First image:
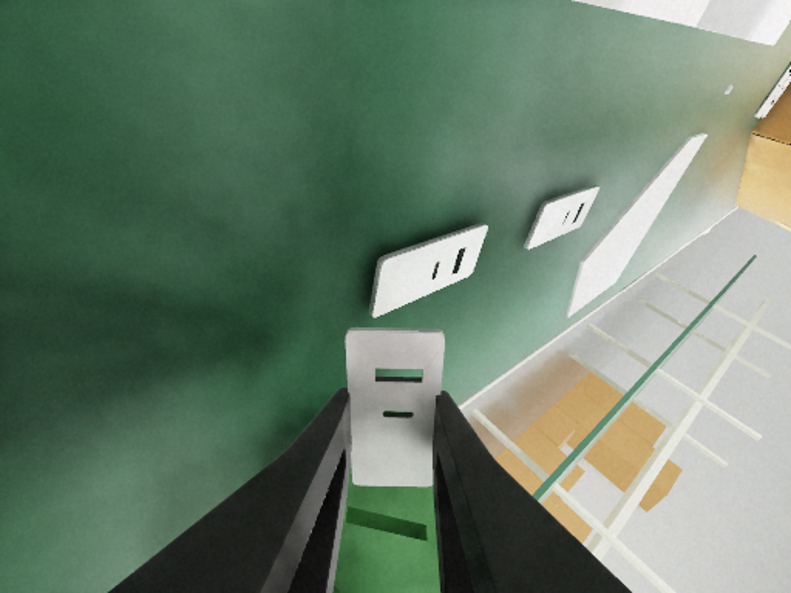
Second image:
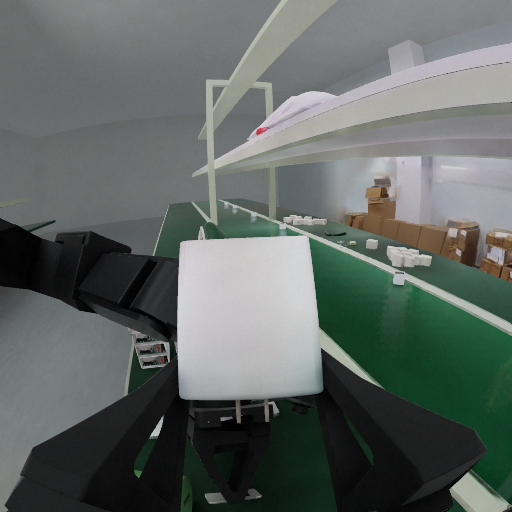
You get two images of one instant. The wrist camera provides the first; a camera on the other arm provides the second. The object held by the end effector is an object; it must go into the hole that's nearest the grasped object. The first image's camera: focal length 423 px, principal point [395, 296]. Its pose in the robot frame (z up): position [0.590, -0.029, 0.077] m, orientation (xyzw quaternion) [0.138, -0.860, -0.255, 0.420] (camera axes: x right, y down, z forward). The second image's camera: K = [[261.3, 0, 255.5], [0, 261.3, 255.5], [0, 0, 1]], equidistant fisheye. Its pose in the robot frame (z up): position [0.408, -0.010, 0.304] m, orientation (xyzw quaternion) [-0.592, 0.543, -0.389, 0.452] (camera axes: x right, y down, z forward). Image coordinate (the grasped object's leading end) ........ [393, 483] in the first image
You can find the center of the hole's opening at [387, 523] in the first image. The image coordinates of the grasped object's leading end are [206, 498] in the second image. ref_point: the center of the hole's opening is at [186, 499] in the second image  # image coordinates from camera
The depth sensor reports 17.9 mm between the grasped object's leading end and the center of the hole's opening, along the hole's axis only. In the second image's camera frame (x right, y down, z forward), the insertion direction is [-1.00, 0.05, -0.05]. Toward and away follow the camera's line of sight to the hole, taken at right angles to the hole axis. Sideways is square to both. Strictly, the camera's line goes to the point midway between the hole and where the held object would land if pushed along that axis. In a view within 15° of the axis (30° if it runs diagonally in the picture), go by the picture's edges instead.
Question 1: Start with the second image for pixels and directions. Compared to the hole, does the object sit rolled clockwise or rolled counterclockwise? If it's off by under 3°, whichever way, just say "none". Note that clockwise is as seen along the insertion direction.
none

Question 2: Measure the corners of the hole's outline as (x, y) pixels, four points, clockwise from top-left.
[189, 492], [189, 496], [184, 506], [183, 502]

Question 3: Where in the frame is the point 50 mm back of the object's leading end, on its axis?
[257, 492]

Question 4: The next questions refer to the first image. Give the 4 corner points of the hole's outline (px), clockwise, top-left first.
[347, 506], [426, 525], [427, 541], [345, 522]

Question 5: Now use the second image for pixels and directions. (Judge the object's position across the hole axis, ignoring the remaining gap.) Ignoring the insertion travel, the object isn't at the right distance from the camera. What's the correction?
Bring it closer to the camera.

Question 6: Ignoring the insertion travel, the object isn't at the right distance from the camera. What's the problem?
It's too far from the camera.

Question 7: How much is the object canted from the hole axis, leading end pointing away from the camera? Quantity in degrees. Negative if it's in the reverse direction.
-18

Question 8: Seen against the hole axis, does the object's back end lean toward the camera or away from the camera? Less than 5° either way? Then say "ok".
Away

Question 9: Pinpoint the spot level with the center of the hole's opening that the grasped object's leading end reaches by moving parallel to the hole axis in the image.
[187, 497]

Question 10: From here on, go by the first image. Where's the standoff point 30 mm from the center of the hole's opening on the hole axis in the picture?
[423, 459]

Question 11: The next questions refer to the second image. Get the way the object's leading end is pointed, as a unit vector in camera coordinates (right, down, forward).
[-0.94, -0.13, -0.33]

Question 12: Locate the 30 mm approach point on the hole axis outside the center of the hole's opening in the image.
[219, 500]

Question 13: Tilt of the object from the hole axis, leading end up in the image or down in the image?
Down

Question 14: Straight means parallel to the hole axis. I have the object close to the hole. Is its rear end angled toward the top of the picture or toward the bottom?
Top

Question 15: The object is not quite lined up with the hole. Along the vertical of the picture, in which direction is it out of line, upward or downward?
Upward

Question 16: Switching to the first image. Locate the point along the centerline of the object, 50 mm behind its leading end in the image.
[395, 333]

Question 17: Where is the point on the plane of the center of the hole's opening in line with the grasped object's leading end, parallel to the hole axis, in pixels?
[373, 519]

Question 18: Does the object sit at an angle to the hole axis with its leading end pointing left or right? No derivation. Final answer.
Right

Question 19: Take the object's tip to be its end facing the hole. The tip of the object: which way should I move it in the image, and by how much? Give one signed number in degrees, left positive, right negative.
18°
